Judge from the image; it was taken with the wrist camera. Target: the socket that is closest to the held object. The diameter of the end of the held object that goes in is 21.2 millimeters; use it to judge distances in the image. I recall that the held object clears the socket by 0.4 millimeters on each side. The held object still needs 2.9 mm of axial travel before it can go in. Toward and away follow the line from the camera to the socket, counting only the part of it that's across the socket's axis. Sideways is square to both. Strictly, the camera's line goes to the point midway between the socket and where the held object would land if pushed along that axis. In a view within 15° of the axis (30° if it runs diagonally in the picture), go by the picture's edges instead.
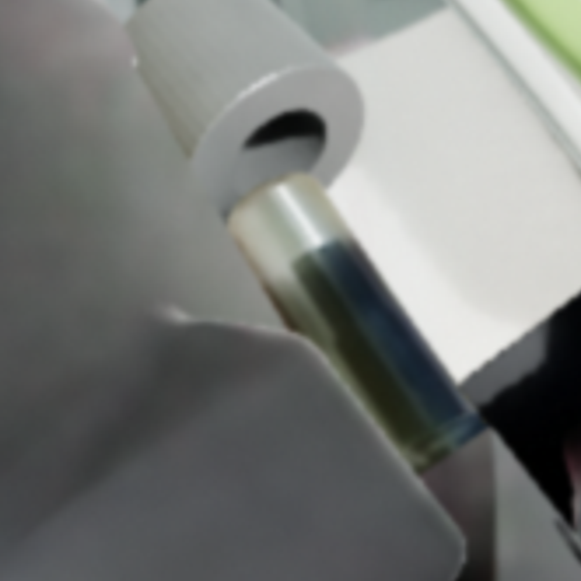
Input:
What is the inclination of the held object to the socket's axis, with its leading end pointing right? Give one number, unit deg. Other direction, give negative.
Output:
7
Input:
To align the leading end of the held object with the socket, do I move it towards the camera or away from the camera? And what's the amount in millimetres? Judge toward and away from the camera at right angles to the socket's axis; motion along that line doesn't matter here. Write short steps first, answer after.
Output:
Leading end at [271, 205], socket at [280, 156]
Gap along the axis ≈ 2.9 mm
Pushed straight in, it lands at [264, 196]
Its miss has a component of 20.0 px away from the camera
Scale that way ≈ 2.98 px/mm
Offset = 20.0 / 2.98 = 6.7 mm
Final answer: 6.7 mm towards
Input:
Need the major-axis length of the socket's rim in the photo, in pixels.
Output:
113
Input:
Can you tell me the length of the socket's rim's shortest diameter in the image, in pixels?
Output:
68
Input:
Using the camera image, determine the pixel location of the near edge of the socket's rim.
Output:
[257, 128]
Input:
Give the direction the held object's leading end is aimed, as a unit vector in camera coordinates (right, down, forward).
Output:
[-0.50, -0.71, 0.50]
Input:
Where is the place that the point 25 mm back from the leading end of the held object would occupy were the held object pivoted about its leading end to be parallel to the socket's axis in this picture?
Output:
[344, 291]
